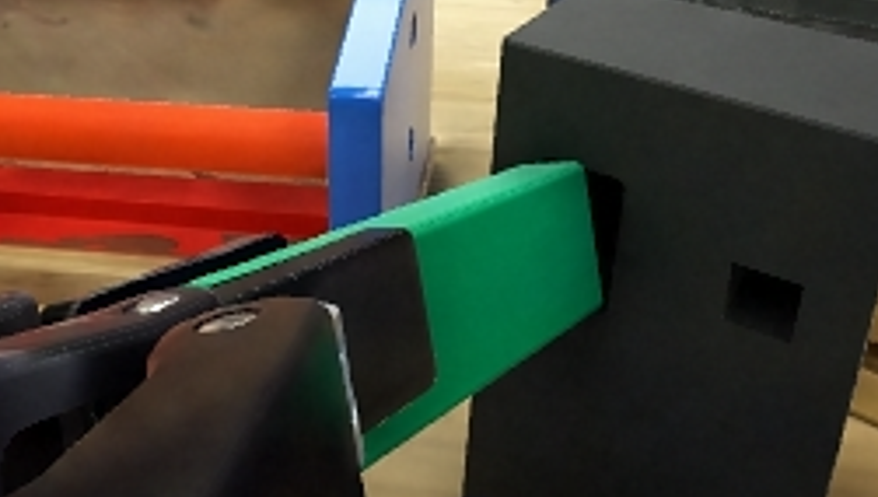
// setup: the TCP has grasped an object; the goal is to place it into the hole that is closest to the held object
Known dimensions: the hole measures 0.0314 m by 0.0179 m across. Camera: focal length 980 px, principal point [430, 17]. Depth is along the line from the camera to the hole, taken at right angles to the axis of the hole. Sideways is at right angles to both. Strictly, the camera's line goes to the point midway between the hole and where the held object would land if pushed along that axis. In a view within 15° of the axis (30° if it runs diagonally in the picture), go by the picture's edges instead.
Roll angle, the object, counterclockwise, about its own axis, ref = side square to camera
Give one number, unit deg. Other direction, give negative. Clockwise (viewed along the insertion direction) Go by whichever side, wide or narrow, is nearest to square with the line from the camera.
-23
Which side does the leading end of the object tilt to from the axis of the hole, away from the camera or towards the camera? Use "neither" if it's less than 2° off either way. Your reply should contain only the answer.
Away
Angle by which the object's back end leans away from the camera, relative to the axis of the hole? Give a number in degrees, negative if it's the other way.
-9
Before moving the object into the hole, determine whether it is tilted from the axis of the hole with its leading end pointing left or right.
Right
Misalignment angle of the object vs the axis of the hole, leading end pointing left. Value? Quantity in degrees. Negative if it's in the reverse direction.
-10
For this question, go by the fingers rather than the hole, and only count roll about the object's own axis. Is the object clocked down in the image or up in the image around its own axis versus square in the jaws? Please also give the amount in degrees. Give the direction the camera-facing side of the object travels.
Down, 2°
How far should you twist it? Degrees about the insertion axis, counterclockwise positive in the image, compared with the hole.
-21
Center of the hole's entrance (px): [573, 236]
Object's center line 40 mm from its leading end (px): [449, 290]
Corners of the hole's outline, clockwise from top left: [540, 154], [625, 181], [606, 317], [526, 286]
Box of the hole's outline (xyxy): [526, 154, 625, 317]
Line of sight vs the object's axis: 30°
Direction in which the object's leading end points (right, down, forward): [0.56, -0.05, 0.83]
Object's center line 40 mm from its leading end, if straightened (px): [462, 345]
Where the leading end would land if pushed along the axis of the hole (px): [566, 226]
